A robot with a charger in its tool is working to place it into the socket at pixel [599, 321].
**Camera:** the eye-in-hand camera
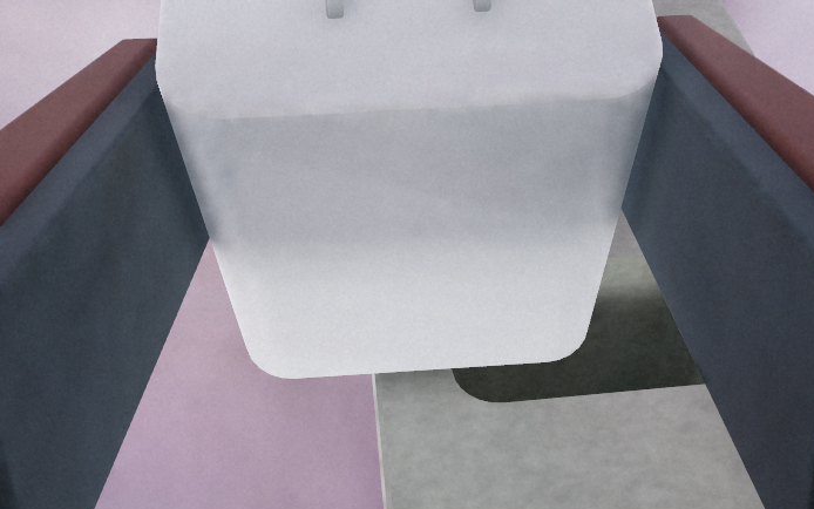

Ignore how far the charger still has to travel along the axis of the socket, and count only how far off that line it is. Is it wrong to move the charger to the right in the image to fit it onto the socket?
No

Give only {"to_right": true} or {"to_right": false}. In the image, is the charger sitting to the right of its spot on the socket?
{"to_right": false}

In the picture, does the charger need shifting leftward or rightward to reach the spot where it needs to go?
It needs shifting rightward.

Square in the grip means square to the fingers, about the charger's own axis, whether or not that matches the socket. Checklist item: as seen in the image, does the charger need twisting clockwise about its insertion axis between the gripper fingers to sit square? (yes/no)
Yes

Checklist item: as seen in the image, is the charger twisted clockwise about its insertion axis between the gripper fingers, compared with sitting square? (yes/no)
No

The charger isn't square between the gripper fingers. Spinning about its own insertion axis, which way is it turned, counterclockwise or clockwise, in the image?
counterclockwise

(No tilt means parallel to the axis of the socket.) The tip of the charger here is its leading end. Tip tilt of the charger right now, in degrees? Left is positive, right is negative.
+2°

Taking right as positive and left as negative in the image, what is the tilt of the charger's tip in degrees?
-2°

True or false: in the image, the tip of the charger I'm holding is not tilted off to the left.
False

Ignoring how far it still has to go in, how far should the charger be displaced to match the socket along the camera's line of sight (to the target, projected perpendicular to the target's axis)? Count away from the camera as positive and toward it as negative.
+8.1 mm

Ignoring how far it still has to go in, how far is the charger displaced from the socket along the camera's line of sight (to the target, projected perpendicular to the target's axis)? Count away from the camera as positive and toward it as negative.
-8.1 mm

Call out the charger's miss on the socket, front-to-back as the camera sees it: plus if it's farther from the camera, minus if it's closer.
-8.1 mm

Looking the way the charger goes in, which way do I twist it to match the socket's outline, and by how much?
Counterclockwise, 2°

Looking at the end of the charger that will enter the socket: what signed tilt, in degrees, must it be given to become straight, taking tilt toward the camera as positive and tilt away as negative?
15°

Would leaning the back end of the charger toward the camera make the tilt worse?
Yes

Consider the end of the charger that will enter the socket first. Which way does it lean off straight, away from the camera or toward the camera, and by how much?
Away from the camera, 15°
